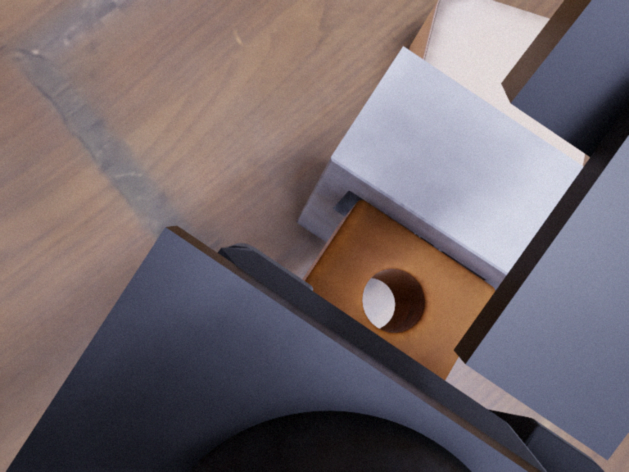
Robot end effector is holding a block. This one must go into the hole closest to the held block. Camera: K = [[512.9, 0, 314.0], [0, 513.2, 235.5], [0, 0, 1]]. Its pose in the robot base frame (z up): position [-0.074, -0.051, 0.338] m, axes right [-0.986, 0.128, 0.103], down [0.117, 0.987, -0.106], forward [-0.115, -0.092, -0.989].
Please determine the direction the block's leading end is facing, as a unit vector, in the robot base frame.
[-0.66, -0.75, -0.05]

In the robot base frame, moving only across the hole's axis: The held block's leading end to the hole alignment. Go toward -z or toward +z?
-z

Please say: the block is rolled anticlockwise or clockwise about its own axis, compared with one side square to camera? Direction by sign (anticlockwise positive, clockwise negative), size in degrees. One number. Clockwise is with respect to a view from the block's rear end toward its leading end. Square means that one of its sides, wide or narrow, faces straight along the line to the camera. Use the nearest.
-10

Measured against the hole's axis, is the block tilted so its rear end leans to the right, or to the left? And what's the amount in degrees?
Left, 1 degree

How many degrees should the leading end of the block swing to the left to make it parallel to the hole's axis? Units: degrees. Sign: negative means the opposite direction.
1

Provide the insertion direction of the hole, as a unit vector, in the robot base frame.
[-0.64, -0.77, 0.00]

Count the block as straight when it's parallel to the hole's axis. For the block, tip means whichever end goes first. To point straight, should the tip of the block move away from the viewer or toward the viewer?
toward

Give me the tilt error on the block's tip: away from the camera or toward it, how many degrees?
Away from the camera, 3°

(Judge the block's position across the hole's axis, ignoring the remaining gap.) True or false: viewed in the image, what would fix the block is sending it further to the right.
False

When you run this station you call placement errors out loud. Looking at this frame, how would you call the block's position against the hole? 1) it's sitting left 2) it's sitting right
2

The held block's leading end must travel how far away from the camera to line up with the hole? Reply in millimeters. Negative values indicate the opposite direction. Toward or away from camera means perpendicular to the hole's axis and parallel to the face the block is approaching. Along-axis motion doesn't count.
2.4

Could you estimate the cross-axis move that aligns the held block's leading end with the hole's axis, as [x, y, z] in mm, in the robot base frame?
[3.4, -2.8, -3.3]

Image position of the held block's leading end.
[412, 250]

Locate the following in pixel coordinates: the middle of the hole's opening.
[402, 241]

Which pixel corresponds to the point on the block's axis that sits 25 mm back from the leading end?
[376, 308]

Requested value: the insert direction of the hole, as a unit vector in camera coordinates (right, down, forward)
[0.53, -0.83, 0.14]

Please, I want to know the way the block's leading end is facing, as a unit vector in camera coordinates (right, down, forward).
[0.55, -0.81, 0.19]

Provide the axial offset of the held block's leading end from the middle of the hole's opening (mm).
1.7 mm

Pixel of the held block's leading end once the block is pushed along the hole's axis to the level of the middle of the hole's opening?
[414, 246]
